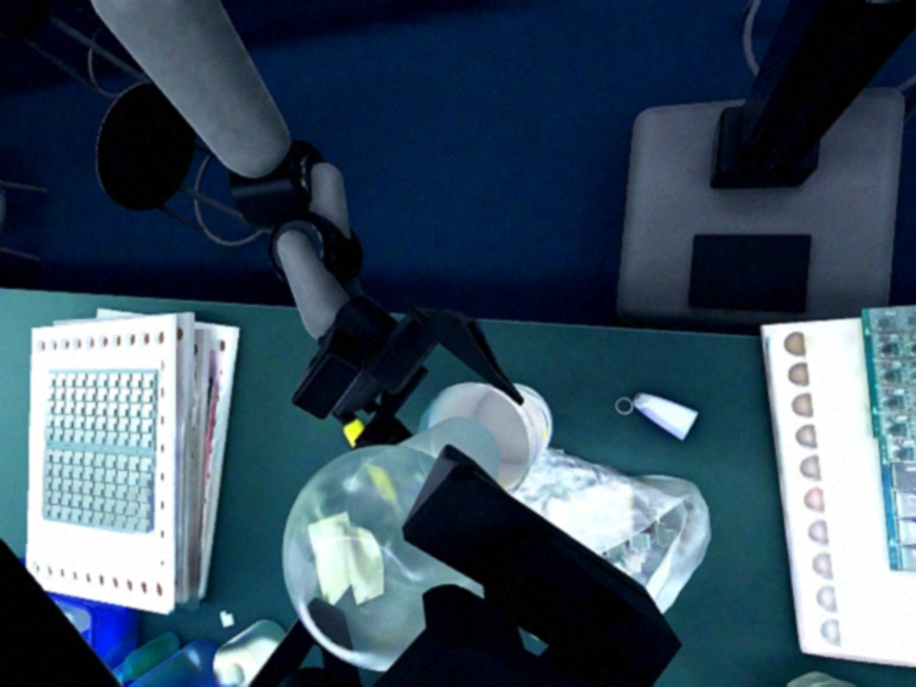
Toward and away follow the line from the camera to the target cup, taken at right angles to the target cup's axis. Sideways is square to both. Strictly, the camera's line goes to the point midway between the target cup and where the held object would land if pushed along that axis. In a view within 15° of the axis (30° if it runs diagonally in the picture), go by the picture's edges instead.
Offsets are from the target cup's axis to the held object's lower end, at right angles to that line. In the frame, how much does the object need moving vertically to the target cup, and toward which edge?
4 mm, toward the top edge
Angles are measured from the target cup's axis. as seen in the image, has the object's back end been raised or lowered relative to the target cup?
it's been lowered.
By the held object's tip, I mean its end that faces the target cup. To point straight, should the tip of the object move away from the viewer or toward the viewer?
toward
